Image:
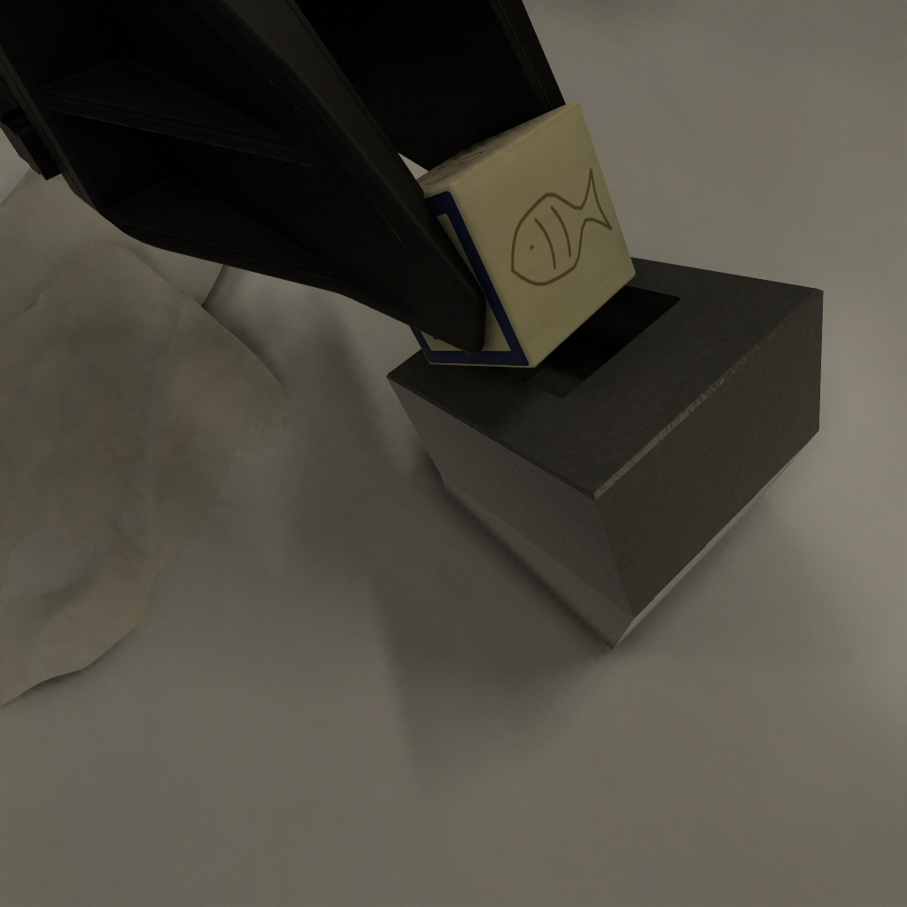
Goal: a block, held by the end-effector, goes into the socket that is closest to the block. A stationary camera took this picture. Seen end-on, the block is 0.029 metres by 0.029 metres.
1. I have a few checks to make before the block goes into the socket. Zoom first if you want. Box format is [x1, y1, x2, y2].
[350, 120, 800, 570]
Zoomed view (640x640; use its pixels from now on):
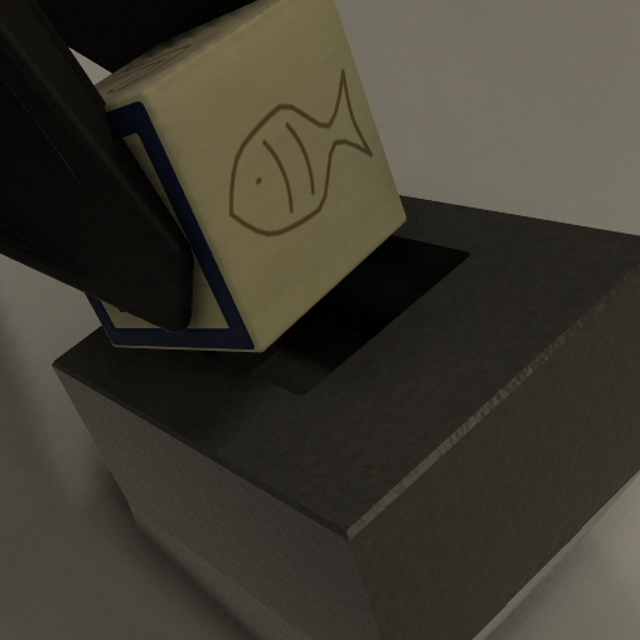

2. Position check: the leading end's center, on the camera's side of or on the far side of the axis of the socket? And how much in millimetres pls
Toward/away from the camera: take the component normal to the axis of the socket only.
camera's side, 5.9 mm

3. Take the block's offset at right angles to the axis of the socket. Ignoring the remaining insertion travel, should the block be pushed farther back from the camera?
Yes.

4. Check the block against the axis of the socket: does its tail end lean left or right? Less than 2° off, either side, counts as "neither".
left

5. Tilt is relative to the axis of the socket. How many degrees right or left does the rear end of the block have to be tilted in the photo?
5° right.

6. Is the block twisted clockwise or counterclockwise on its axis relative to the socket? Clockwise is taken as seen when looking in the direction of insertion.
counterclockwise

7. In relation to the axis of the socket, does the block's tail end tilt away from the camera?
yes

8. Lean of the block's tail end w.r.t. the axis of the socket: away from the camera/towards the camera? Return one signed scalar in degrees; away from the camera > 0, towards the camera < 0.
10

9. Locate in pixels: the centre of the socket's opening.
[303, 294]

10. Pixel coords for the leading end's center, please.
[253, 288]

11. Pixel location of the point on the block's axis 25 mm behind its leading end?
[169, 99]

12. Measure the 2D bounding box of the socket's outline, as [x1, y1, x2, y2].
[154, 216, 473, 397]

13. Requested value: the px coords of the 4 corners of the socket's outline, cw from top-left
[154, 331], [304, 216], [473, 252], [302, 397]

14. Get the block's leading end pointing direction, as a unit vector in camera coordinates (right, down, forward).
[0.44, 0.77, 0.46]

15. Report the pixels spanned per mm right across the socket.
7.5

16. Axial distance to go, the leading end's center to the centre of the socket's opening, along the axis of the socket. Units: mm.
7.0 mm

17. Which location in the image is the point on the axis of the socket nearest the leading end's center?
[290, 251]

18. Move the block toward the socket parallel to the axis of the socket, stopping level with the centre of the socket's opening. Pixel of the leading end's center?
[268, 331]
